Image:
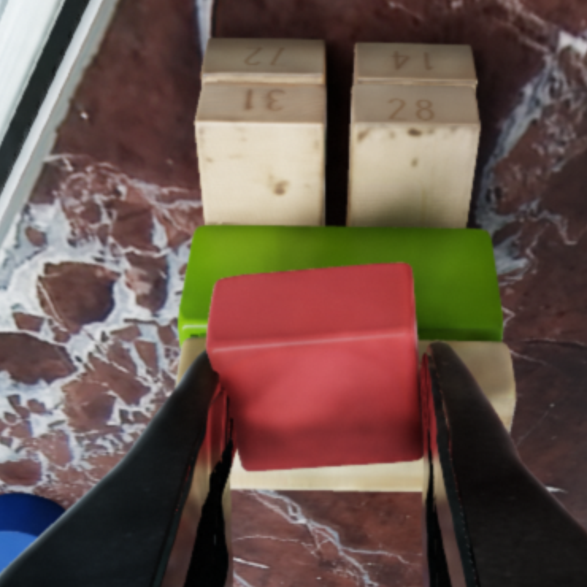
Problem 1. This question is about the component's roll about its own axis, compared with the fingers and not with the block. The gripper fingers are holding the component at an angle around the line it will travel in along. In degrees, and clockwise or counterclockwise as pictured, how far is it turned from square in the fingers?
6.6 degrees, counterclockwise

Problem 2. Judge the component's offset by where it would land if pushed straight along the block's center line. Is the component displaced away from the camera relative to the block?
No

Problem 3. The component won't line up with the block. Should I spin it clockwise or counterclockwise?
Spin it 6.7° clockwise.

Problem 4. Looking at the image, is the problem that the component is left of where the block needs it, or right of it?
It's left of it.

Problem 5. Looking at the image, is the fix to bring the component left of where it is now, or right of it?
The fix is to bring it right.
